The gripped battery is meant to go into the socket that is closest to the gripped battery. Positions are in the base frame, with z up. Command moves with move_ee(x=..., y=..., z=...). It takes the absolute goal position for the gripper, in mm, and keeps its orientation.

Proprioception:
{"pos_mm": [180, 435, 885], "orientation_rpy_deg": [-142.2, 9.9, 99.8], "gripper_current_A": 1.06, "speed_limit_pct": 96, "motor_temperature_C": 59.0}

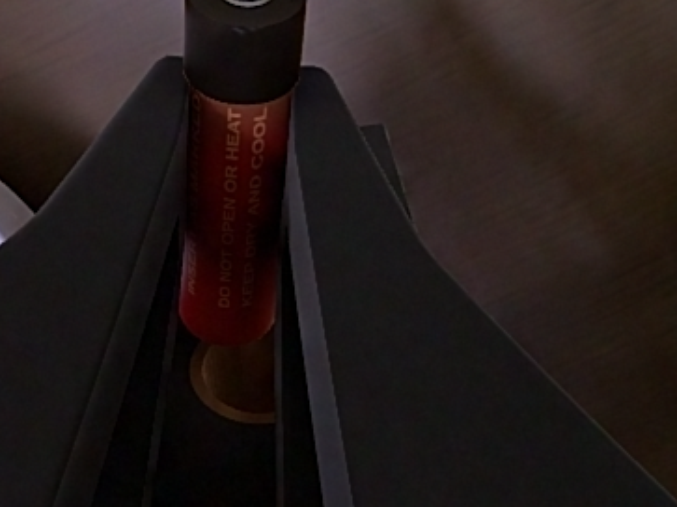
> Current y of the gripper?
435

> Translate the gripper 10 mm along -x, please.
move_ee(x=170, y=435, z=885)
